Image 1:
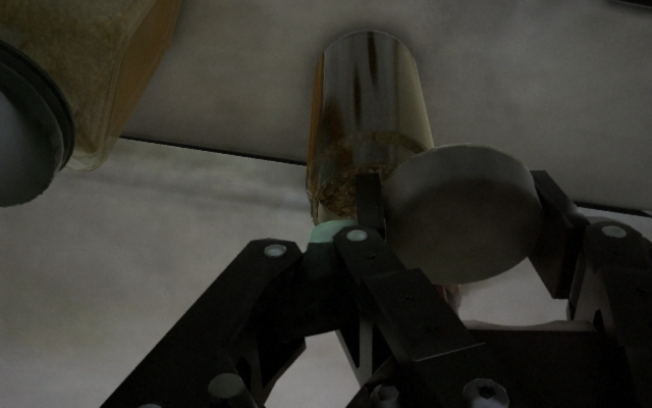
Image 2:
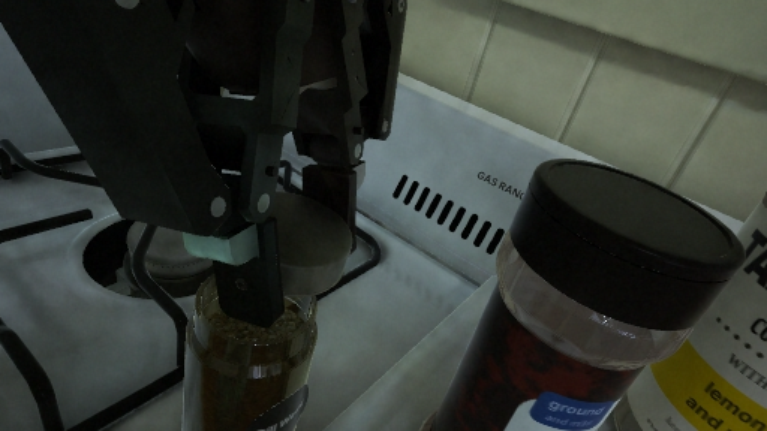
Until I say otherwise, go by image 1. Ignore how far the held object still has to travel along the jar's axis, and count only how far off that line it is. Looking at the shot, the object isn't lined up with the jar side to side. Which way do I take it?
Left
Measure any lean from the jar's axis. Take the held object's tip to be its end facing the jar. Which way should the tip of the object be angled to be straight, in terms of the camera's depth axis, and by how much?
Away from the camera, 4°
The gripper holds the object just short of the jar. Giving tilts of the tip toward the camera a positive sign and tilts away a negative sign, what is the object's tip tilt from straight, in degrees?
+4°
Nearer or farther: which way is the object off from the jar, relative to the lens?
Nearer
